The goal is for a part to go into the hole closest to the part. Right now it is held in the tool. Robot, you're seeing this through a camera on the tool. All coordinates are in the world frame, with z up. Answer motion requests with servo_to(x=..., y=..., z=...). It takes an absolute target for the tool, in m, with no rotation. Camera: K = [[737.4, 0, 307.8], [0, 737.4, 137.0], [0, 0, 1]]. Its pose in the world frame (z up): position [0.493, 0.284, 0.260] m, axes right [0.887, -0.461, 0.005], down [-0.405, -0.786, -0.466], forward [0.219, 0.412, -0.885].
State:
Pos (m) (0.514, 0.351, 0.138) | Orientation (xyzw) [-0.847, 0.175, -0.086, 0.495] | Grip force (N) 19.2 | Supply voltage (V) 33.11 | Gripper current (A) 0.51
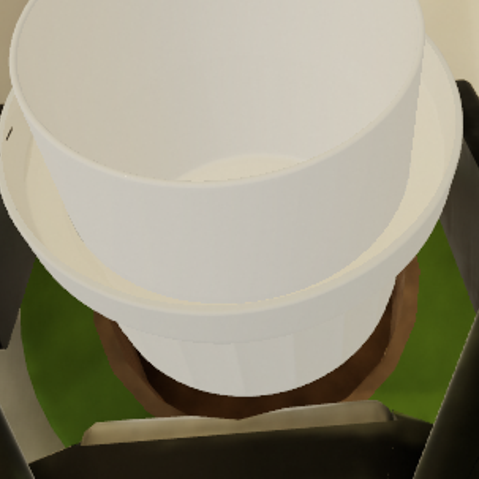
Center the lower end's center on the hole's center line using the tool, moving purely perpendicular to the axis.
servo_to(x=0.514, y=0.351, z=0.138)
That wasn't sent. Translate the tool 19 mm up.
servo_to(x=0.514, y=0.351, z=0.157)
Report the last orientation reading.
[-0.847, 0.175, -0.086, 0.495]
